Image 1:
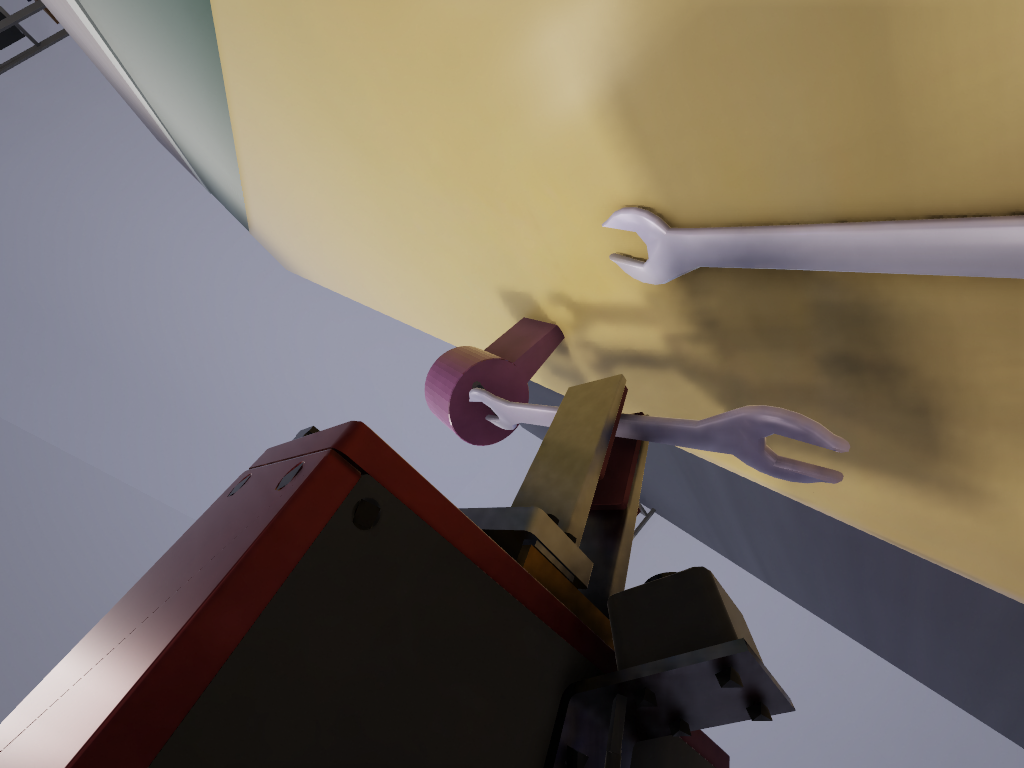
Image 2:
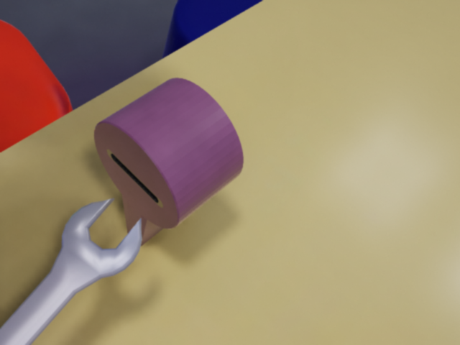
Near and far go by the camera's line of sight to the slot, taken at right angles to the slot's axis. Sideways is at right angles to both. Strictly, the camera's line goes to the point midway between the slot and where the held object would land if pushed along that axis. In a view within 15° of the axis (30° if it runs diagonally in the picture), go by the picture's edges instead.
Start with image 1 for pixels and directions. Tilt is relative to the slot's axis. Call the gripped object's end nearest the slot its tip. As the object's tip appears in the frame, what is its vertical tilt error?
Tip tilted down
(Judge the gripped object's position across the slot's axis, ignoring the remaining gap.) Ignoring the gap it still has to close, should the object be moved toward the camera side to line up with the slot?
No
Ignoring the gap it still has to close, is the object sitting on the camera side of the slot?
Yes
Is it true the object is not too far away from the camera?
Yes
